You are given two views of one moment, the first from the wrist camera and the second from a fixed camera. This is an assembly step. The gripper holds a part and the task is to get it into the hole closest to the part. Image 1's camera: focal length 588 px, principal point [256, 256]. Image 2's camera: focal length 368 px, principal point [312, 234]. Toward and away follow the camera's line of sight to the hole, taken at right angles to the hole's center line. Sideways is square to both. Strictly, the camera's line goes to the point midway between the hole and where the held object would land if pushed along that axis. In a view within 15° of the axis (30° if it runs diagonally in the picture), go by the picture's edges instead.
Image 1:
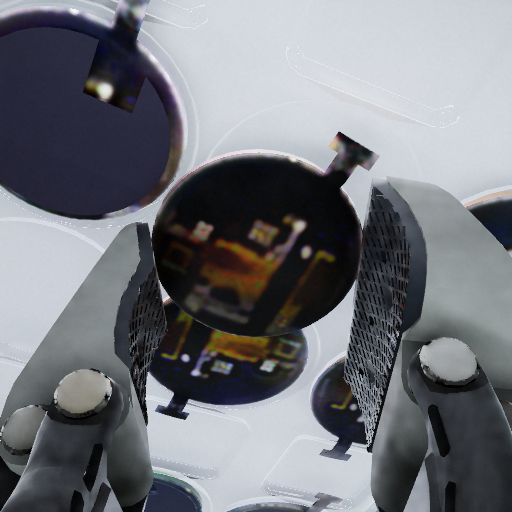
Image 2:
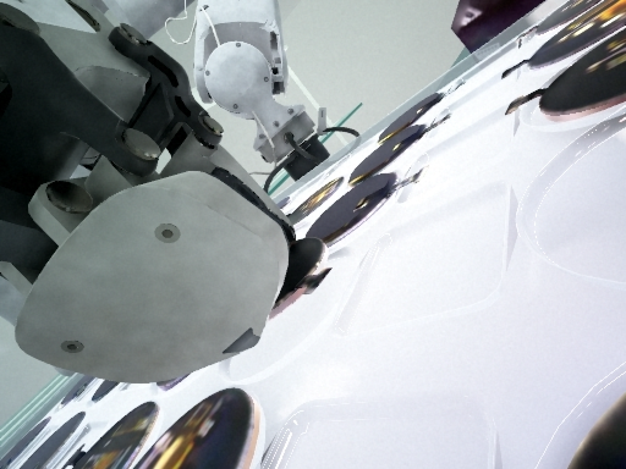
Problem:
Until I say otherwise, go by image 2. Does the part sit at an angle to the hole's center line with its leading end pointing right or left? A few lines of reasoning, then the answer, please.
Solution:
Leading end at [266, 287]
10 mm back along its center line: [248, 262]
If it were straight, that would be at [245, 264]
The difference has a component of 3.8 px right
At about 3.3 px/mm, that's 3.8 / 3.3 = 1.2 mm
Its tail end leans asin(1.2 / 10) = 7° that way, so its leading end points left
So: left

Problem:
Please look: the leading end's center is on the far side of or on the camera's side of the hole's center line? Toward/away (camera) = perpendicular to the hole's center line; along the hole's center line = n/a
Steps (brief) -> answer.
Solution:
Image 2: leading end at [266, 287], hole at [288, 305]
Image 1: leading end at [257, 247], hole at [310, 204]
Let g be the gap along the axis, d the offset away from image 2's camera, and s the offset to the right in image 2
s ≈ -1.1 mm
In image 2 it looks 8.6 mm out along the axis: 0.95 g + 0.32 d = 8.6
In image 1 it looks -12.4 mm across the axis (right is positive): -0.91 d - 0.42 s = -12.4
Solving: g = 4.3 mm, d = 14.1 mm
So: far side

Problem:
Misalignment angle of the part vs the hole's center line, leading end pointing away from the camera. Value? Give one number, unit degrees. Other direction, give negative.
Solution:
5
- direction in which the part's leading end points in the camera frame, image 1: [0.00, -0.51, 0.86]
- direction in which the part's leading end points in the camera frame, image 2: [0.52, 0.81, 0.29]
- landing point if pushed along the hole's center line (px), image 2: [275, 297]
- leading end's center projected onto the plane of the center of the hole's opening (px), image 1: [257, 235]

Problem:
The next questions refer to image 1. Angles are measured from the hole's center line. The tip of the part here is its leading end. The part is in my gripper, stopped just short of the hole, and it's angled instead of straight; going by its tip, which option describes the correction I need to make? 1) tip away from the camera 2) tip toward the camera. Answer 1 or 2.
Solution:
2

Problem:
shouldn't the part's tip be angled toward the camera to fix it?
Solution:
yes
